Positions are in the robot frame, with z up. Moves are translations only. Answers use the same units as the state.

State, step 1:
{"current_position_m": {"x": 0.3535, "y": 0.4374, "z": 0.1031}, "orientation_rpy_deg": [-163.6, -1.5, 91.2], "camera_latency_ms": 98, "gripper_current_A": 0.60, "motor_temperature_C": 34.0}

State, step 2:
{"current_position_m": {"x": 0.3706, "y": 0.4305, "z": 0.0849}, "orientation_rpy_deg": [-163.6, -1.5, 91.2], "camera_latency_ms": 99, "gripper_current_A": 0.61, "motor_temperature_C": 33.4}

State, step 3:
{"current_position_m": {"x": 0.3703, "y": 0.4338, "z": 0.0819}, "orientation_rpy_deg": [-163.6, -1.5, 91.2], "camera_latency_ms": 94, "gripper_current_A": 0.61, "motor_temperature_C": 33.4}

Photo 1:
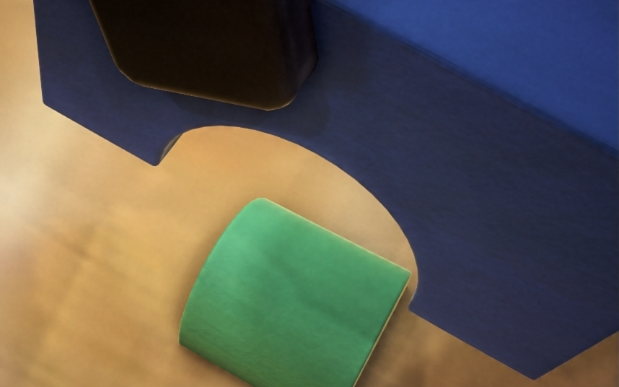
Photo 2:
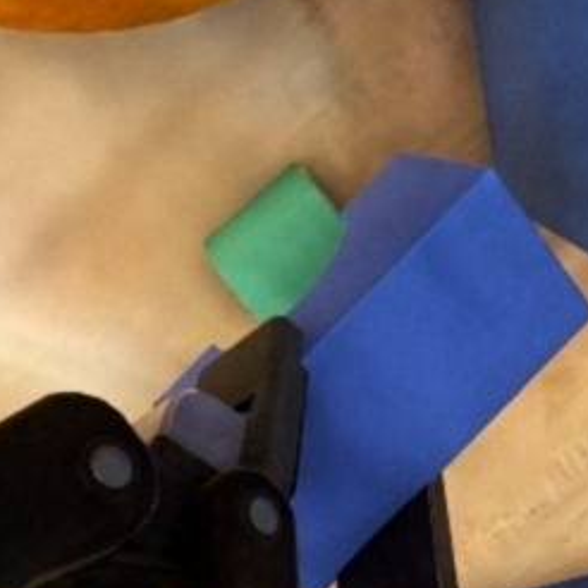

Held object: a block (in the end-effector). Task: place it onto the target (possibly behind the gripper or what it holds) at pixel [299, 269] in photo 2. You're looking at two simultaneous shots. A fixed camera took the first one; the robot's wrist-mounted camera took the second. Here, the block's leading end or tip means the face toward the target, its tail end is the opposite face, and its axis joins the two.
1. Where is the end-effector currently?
{"x": 0.3703, "y": 0.4338, "z": 0.0819}

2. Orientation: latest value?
[-163.6, -1.5, 91.2]
